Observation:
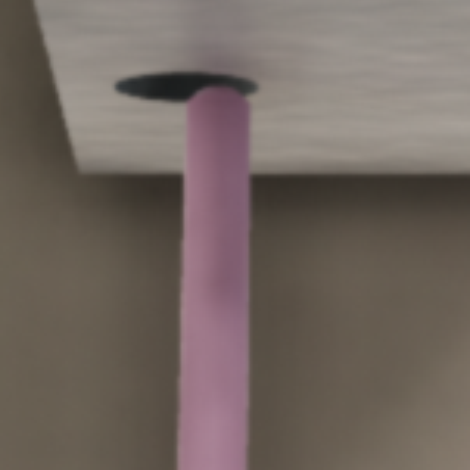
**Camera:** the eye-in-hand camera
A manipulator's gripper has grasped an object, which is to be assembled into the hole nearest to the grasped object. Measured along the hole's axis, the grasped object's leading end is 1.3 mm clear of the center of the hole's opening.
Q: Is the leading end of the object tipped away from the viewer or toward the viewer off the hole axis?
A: away
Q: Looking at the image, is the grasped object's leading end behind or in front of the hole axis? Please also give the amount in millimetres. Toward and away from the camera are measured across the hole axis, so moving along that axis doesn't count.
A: 4.3 mm in front
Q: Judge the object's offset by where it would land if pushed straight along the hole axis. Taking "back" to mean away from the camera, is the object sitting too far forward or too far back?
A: too far forward
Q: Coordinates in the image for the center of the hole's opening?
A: [187, 87]
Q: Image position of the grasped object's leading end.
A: [218, 93]
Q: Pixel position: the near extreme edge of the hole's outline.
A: [186, 72]
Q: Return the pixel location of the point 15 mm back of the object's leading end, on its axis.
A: [215, 307]
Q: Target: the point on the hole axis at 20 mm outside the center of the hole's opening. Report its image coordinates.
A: [183, 379]
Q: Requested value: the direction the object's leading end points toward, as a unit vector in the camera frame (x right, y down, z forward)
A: [0.00, -0.88, 0.48]
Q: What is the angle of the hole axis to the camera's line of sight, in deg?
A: 78
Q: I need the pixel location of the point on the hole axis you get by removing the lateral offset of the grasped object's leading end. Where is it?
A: [186, 105]
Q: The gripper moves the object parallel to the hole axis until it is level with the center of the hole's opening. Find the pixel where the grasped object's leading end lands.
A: [218, 74]
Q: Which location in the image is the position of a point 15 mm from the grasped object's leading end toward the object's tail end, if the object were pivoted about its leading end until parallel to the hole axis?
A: [217, 316]
